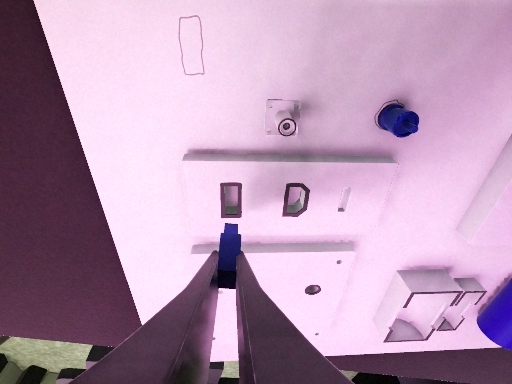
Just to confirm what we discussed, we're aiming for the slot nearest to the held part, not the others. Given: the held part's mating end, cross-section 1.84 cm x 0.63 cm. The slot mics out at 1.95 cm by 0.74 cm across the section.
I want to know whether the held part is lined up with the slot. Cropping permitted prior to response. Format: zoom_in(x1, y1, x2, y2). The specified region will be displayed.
zoom_in(140, 170, 300, 330)
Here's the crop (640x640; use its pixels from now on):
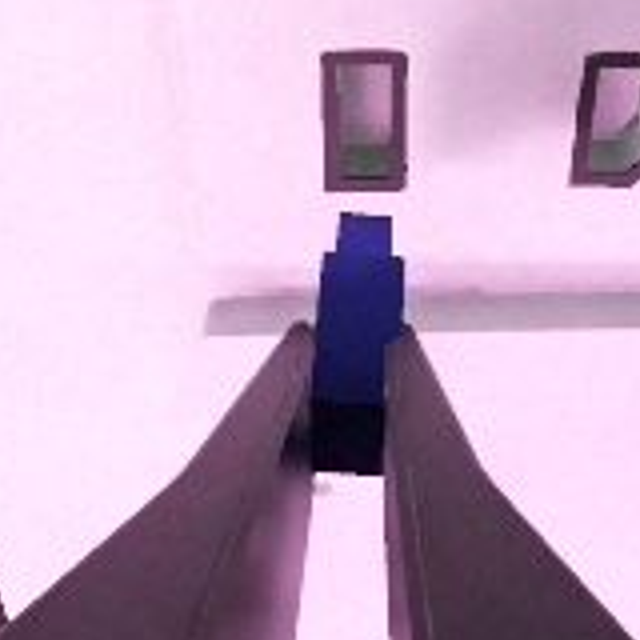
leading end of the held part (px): (358, 276)
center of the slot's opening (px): (364, 123)
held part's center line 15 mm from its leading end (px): (353, 359)
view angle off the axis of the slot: 34°
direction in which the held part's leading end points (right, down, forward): [-0.06, -0.45, 0.89]
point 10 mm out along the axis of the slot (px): (363, 166)
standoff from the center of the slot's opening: 24.8 mm
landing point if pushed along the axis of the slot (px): (361, 158)
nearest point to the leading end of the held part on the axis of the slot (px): (361, 239)

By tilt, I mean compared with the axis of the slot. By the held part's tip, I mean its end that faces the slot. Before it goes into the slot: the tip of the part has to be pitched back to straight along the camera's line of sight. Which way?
Toward the lens

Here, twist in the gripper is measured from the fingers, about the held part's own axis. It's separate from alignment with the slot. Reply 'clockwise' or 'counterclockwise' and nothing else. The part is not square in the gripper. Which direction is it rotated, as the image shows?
clockwise

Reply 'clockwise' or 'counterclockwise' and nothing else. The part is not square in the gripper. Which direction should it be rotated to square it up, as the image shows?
counterclockwise

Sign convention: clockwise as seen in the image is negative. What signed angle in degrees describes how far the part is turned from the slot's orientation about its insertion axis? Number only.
-6

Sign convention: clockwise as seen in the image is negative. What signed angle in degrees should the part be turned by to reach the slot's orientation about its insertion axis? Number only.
6

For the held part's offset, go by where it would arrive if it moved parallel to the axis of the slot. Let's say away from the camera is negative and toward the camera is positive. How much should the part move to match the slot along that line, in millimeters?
+5.9 mm
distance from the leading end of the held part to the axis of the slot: 5.9 mm
